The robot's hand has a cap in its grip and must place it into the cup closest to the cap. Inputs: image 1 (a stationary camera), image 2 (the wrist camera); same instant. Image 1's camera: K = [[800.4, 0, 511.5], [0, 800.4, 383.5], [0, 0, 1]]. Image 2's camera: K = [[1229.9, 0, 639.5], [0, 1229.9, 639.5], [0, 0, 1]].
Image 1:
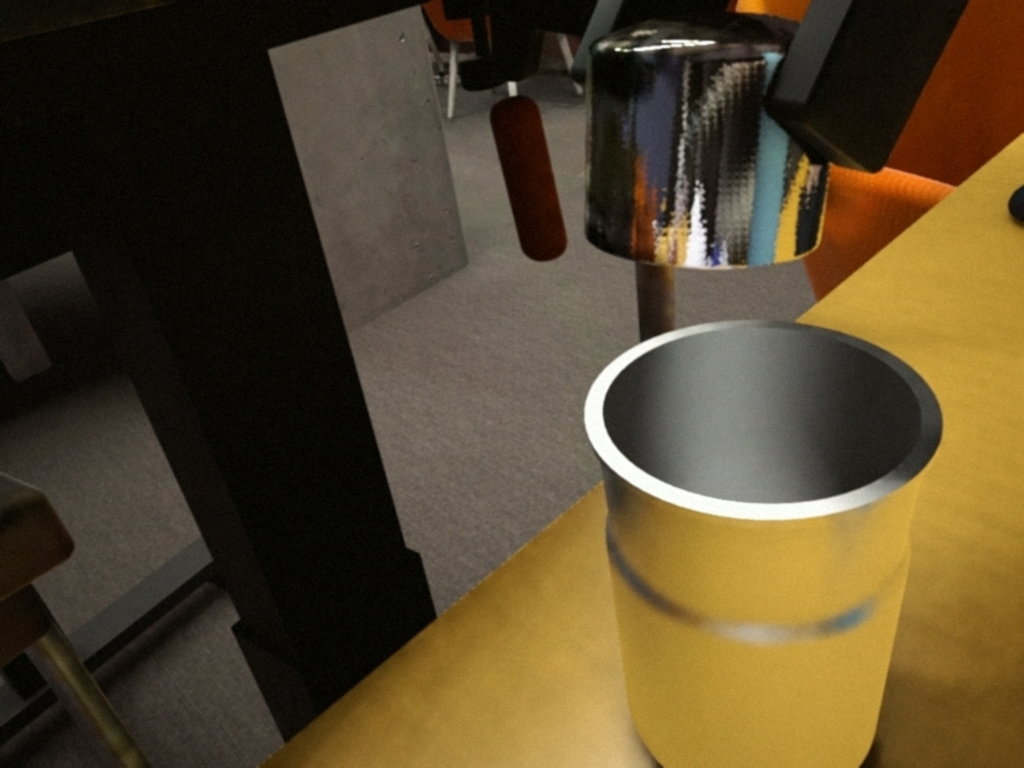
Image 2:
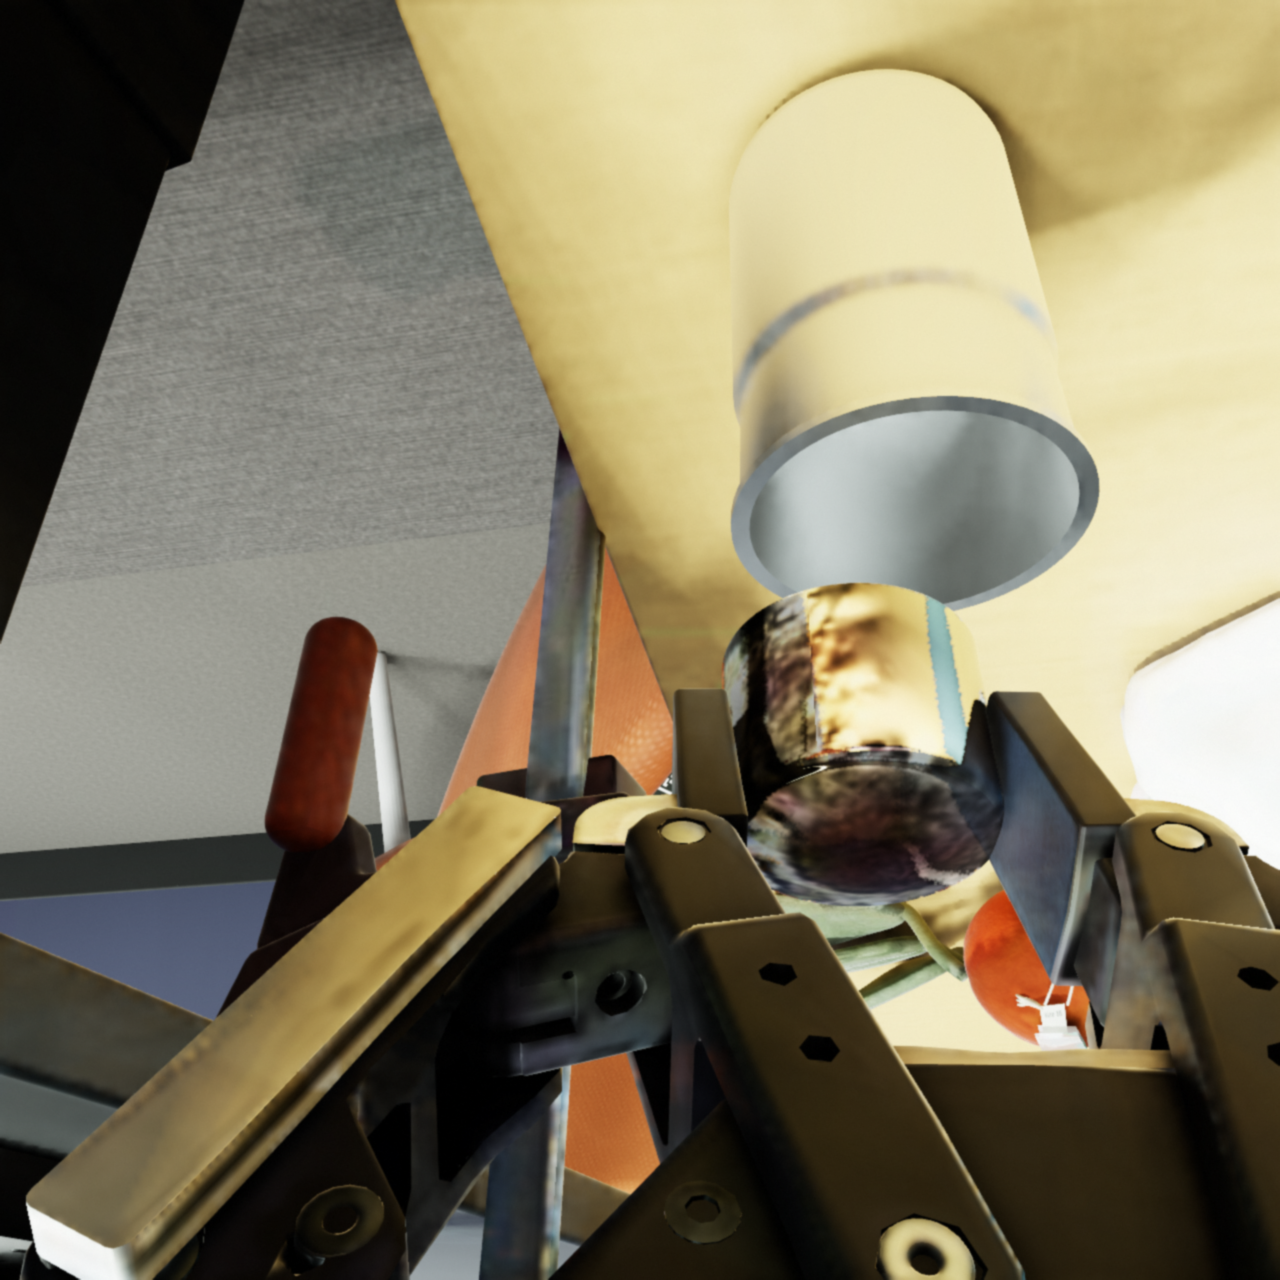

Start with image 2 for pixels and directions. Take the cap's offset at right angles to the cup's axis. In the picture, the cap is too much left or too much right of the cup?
Too much left
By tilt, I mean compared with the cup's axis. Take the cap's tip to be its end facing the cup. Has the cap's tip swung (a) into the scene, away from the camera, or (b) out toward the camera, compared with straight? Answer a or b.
a
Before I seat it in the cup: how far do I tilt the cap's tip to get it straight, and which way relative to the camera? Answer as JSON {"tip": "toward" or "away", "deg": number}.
{"tip": "toward", "deg": 10}
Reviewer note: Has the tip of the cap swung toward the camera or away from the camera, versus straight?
The tip has swung 10° away from the camera.
